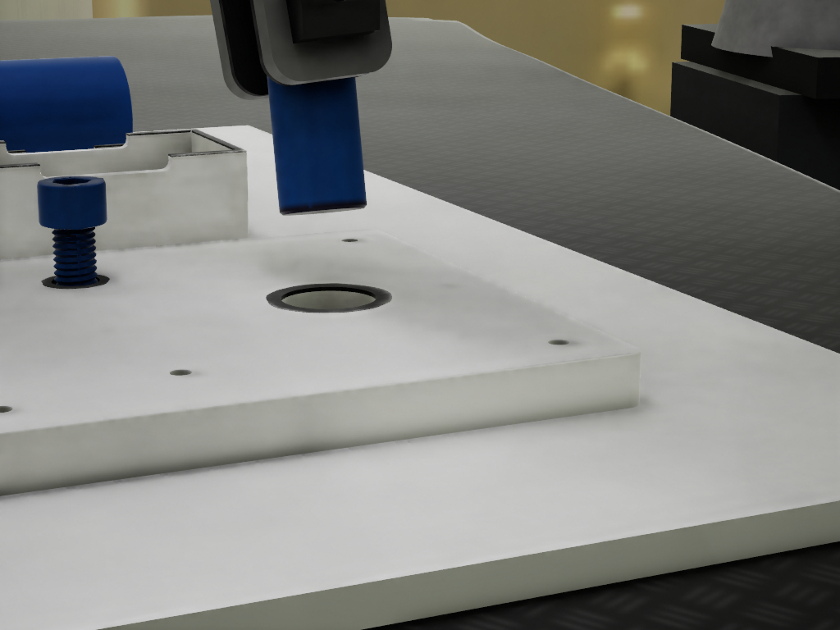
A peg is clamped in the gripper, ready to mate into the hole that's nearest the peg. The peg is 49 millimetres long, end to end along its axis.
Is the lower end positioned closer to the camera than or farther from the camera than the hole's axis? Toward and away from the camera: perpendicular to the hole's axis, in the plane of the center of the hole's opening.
Farther

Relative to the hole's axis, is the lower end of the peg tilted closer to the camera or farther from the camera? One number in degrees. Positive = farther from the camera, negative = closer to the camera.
-13

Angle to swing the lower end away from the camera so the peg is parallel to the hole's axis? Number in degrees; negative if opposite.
13

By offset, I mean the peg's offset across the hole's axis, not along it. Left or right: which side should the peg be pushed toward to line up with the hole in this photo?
right

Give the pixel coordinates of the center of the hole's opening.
[328, 297]

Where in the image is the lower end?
[323, 211]

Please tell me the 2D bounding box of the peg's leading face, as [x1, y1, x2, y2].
[279, 207, 366, 215]

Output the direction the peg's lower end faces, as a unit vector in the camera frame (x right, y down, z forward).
[0.09, 1.00, 0.03]

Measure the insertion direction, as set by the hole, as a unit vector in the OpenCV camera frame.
[0.00, 0.97, 0.24]

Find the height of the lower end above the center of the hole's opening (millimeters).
15.3 mm

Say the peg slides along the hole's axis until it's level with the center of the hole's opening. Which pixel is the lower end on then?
[324, 295]

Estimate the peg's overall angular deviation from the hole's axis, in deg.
14°
